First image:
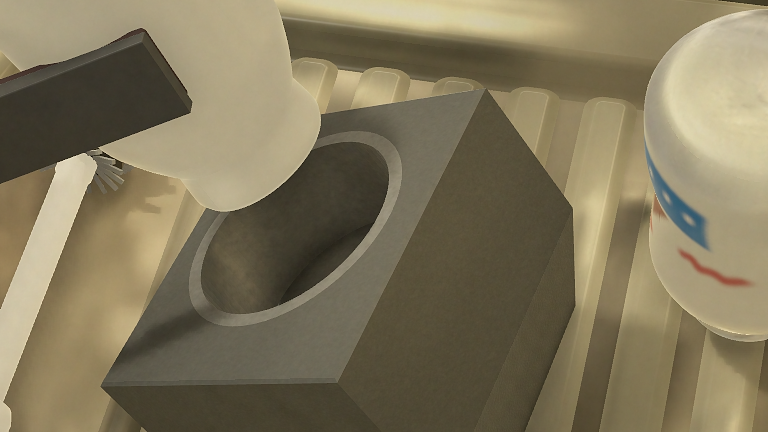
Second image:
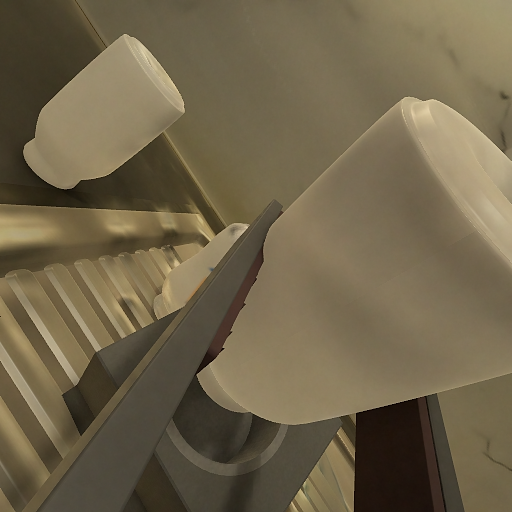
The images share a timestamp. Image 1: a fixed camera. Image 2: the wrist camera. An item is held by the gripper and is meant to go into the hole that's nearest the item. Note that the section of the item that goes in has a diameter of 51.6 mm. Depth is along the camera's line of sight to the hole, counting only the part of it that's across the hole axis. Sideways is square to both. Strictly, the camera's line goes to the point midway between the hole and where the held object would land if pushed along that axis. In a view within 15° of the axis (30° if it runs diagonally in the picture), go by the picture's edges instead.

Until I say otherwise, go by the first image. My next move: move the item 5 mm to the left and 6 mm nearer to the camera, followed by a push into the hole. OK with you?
Yes. It's already straight, so go ahead.
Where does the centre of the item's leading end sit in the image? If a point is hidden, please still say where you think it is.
(260, 154)
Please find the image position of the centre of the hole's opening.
(293, 225)
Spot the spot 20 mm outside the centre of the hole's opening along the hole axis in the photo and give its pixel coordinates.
(244, 169)
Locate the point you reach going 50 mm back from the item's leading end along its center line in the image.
(127, 7)
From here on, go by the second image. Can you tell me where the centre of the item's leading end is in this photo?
(236, 360)
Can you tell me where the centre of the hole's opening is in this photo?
(230, 387)
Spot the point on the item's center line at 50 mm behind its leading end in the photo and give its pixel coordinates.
(324, 308)
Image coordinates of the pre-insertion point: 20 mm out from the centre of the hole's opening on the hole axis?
(255, 372)
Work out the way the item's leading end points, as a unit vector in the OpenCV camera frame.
[-0.52, 0.51, 0.68]
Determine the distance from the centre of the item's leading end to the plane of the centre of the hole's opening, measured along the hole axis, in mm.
17 mm
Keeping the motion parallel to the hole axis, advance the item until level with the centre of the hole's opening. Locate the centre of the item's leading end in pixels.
(217, 373)
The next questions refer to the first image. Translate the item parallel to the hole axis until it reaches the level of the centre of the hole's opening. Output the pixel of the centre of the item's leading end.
(300, 202)
